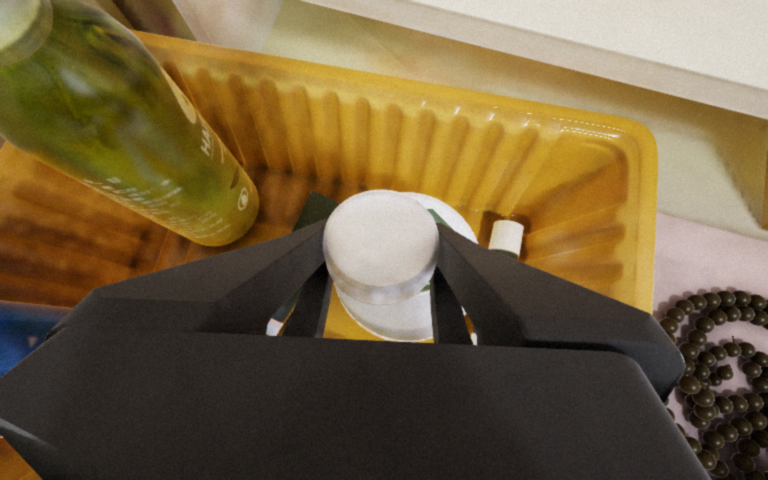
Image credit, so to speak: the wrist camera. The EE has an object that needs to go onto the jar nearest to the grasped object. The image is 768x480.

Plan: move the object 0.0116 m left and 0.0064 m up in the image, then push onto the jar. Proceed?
No. That move goes the wrong way. Tilt the object's tail end 16 deg down in the image, pivoting on its lower end. Shift the object 0.0116 m right and 0.0064 m up in the image. Then slide it straight on.
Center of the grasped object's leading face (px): [381, 252]
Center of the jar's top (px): [416, 244]
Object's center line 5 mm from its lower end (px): [381, 243]
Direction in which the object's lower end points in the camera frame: [-0.01, 0.51, 0.86]
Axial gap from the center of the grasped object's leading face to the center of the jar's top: 0.0153 m
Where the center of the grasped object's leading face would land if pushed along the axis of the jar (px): [381, 263]
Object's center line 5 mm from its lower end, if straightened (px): [381, 248]
